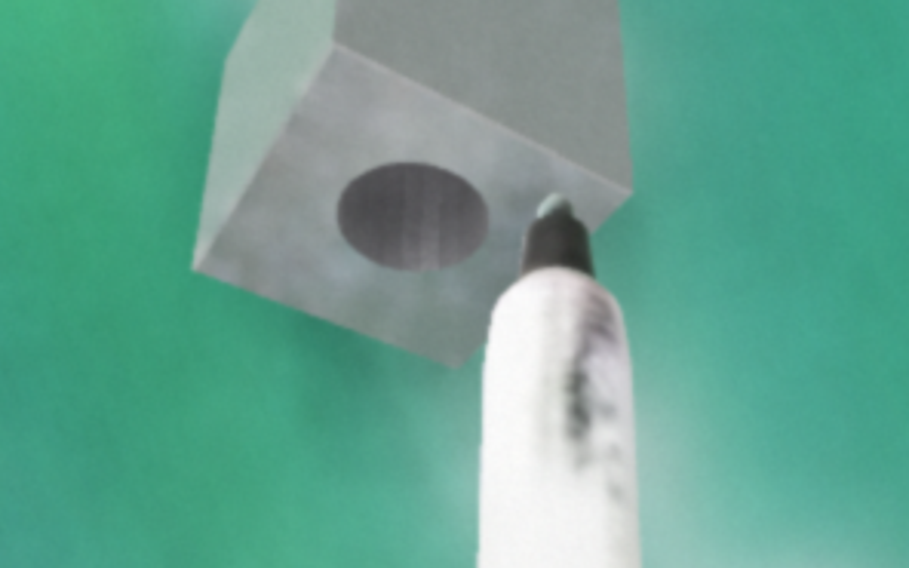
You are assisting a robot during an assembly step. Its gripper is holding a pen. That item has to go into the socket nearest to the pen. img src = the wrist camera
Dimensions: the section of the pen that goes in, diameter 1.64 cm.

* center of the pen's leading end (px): [556, 199]
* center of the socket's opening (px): [413, 220]
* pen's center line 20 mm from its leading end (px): [557, 325]
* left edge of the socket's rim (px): [336, 218]
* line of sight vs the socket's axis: 46 degrees
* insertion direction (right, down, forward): [-0.02, -0.87, 0.50]
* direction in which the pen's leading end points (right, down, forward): [-0.01, -0.86, 0.51]
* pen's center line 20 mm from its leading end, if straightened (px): [560, 327]
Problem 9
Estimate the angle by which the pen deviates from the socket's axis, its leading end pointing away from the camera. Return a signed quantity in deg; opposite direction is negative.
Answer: +1
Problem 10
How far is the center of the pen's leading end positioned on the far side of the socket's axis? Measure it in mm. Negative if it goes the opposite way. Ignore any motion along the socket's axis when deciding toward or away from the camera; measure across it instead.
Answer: -8.4
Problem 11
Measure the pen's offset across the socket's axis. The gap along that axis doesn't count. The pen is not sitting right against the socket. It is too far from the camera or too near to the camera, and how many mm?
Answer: Too near to the camera, by 8.4 mm.
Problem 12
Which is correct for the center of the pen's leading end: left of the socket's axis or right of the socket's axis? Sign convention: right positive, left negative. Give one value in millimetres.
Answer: +17.9
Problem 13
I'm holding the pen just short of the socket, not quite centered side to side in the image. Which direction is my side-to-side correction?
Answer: Leftward.
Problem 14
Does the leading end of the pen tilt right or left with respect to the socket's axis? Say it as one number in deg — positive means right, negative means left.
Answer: +1
